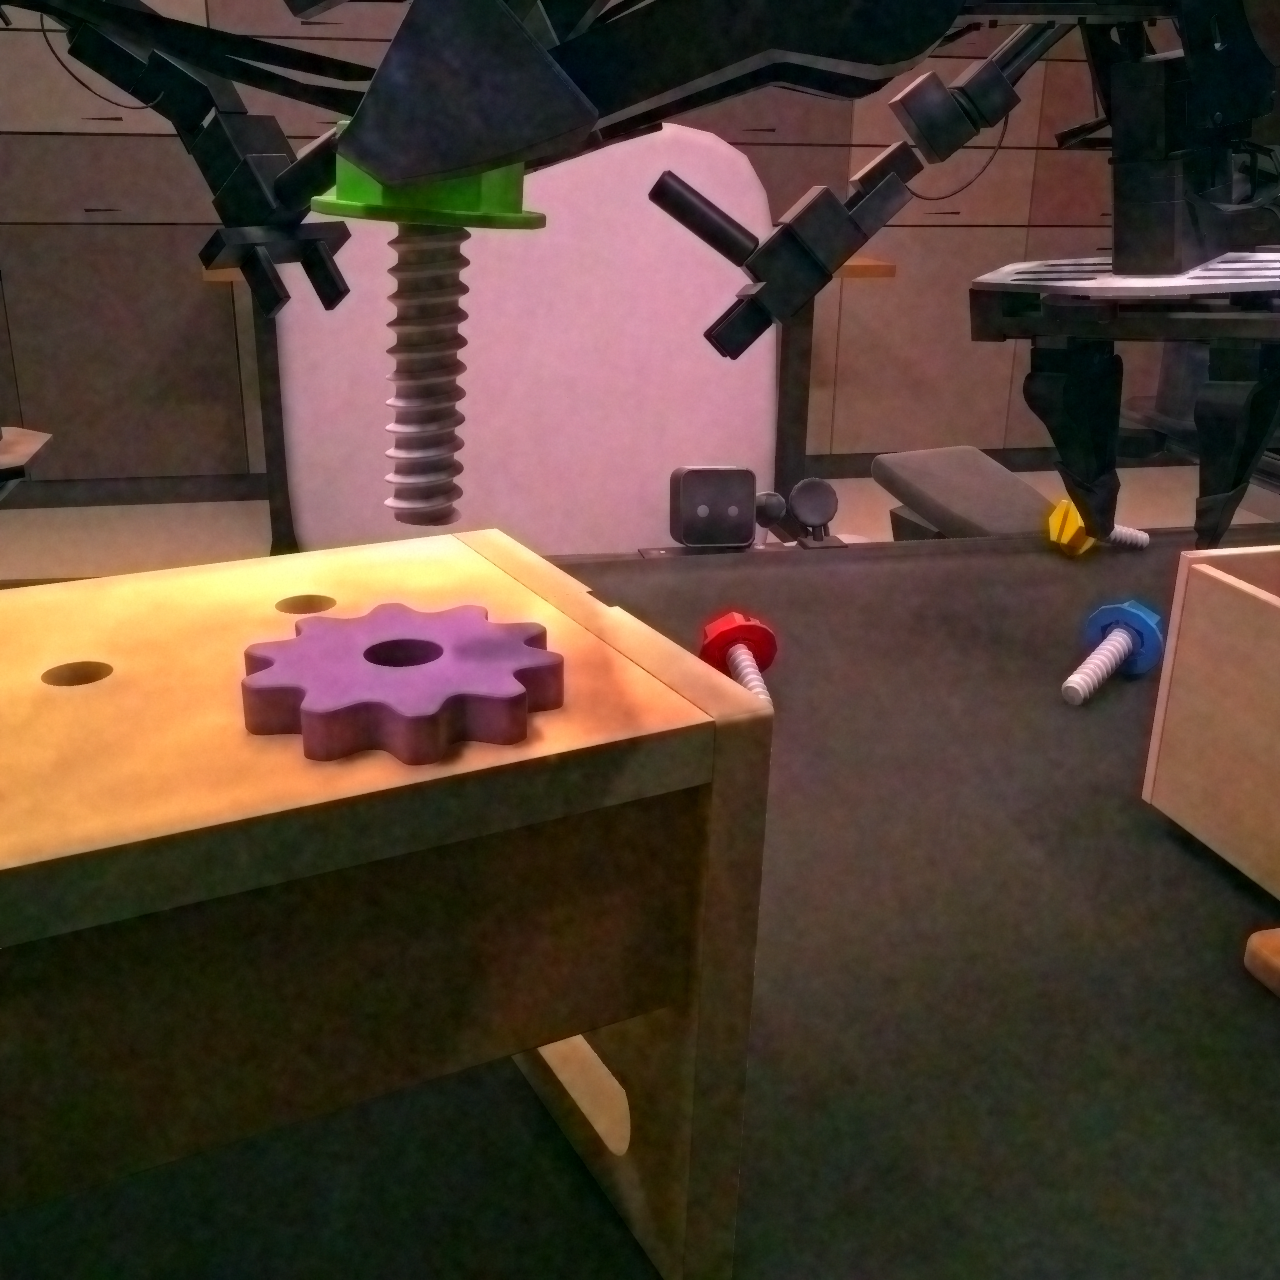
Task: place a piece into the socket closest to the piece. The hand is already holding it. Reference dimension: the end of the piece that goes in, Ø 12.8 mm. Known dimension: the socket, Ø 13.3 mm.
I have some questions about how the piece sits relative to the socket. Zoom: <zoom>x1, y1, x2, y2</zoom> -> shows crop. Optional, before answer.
<zoom>170, 180, 730, 740</zoom>
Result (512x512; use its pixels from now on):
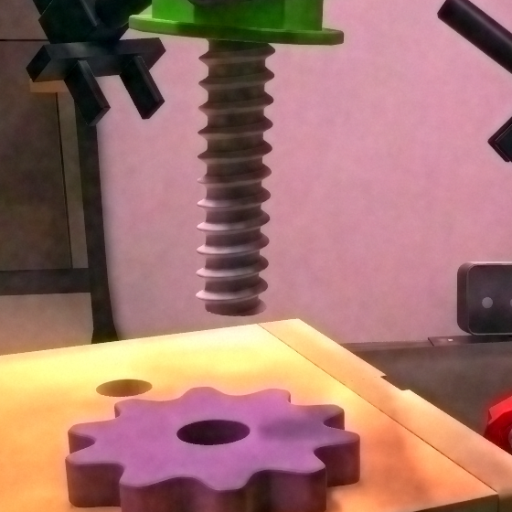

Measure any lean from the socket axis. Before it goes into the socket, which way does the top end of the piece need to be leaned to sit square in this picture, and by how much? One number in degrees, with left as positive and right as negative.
4°

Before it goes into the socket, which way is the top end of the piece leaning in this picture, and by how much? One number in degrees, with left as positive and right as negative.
-4°

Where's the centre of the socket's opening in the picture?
(213, 431)

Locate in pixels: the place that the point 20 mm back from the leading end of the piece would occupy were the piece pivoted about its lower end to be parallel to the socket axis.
(229, 197)

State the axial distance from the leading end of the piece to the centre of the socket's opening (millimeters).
24

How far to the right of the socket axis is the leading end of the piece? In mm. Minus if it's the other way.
5

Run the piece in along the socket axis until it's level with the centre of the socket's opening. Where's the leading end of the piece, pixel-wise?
(240, 433)

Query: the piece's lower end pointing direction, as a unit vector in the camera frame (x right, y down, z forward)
[-0.08, 0.94, 0.33]

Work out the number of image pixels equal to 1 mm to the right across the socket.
5.5

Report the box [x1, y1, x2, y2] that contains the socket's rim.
[176, 419, 249, 444]

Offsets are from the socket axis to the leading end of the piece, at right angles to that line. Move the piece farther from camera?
Yes

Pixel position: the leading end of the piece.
(234, 309)

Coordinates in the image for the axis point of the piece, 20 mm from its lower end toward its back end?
(237, 196)

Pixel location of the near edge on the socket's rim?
(213, 444)
